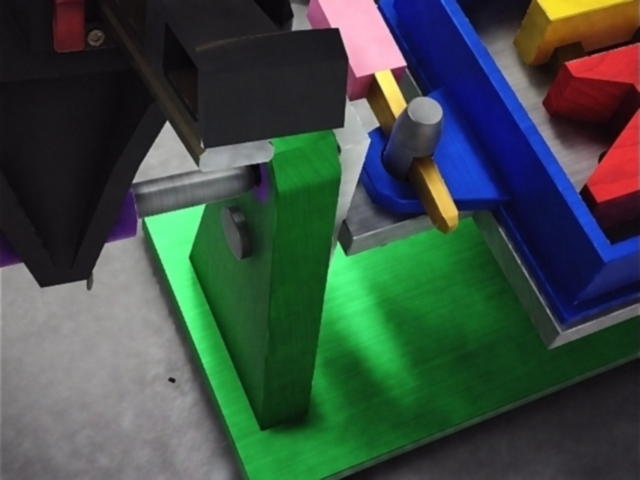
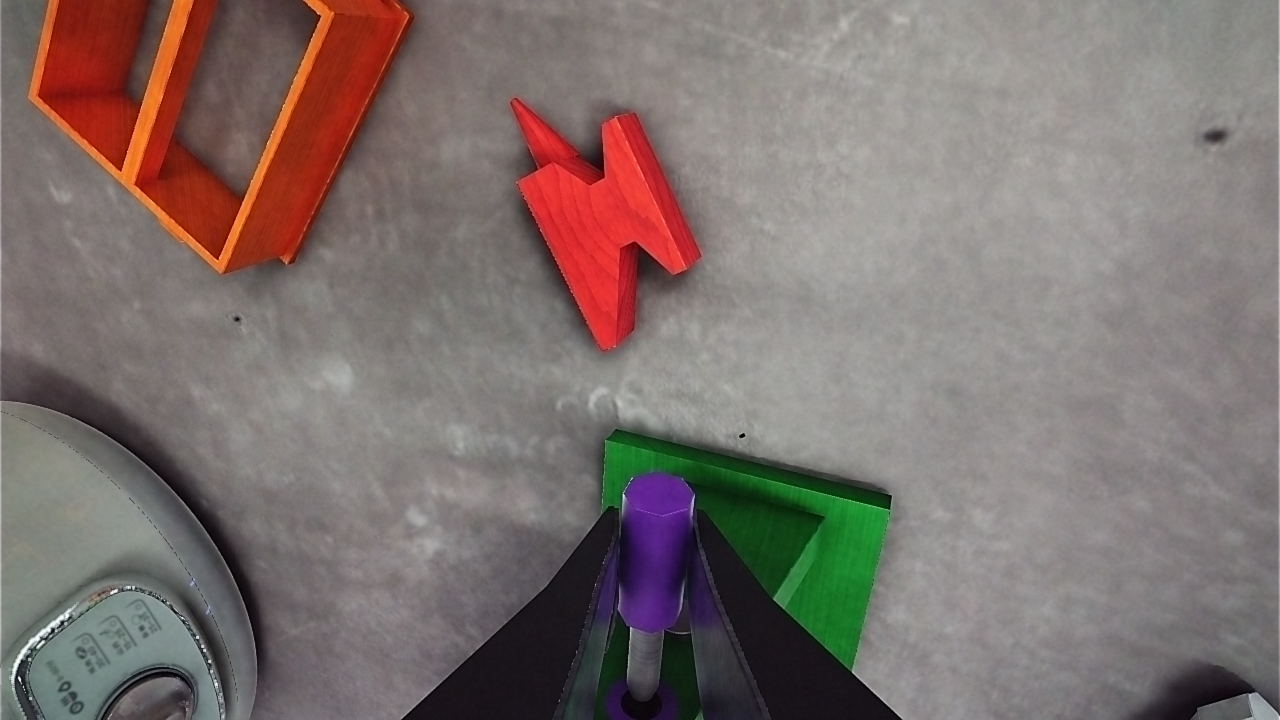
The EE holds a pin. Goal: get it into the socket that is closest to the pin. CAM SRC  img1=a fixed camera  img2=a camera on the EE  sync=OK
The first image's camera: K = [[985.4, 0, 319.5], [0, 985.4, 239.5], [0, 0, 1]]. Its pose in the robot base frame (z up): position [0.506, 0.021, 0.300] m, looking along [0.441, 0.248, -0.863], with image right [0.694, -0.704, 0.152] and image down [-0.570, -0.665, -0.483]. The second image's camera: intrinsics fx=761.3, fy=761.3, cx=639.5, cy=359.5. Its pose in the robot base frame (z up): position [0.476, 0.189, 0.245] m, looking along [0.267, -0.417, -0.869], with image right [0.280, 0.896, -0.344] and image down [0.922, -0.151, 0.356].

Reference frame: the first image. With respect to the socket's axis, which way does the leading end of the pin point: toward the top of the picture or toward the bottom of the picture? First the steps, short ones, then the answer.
Leading end at [250, 176]
20 mm back along its center line: [167, 194]
If it were straight, that would be at [168, 201]
The difference has a component of 7.3 px toward the top of the picture
At about 4.52 px/mm, that's 7.3 / 4.52 = 1.6 mm
Its back end leans asin(1.6 / 20) = 5° that way, so its leading end points toward the bottom of the picture
Answer: Down

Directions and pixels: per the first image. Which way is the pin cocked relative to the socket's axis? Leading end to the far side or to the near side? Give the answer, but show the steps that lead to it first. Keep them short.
If it were straight, the pin would be seen about 74° from end-on
It's seen about 70° from end-on
Its back end leans 74 - 70 = 4° to the near side, so its leading end points to the far side
Answer: Far side

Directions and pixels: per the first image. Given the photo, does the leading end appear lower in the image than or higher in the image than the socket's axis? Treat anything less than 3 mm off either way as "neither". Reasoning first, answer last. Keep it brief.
Leading end at [250, 176], socket at [253, 165]
Gap along the axis ≈ 0.8 mm
Pushed straight in, it lands at [253, 175]
Its miss has a component of 9.2 px toward the bottom of the picture
Scale that way ≈ 4.39 px/mm
Offset = 9.2 / 4.39 = 2.1 mm
Answer: neither

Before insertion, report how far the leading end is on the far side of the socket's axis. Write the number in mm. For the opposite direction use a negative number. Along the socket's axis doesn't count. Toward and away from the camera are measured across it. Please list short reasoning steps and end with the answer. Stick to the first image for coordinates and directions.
The first image: leading end at [250, 176], socket at [253, 165]
The second image: leading end at [641, 692], socket at [641, 703]
Let g be the gap along the axis, d the offset away from the first image's camera, and s the offset downward in the first image
s ≈ 2.1 mm
In the first image it looks 1.3 mm out along the axis: 0.96 g + 0.28 d = 1.3
In the second image it looks -0.1 mm across the axis (right is positive): 0.72 d - 0.7 s = -0.1
Solving: g = 0.8 mm, d = 1.9 mm
Answer: +1.9

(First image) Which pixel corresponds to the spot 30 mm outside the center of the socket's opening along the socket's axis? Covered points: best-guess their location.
[126, 204]

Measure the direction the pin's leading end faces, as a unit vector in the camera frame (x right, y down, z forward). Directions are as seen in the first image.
[0.89, -0.23, 0.39]

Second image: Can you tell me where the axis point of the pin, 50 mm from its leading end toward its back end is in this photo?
[655, 539]

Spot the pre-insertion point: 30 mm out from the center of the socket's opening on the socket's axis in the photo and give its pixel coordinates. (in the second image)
[648, 606]

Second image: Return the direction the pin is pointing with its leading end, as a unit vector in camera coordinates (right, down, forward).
[-0.06, 0.87, 0.48]

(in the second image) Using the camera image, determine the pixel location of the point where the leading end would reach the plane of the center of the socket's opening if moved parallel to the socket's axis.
[641, 694]

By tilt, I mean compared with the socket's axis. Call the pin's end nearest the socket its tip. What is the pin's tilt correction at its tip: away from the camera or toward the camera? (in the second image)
The tip needs 6° toward the camera.
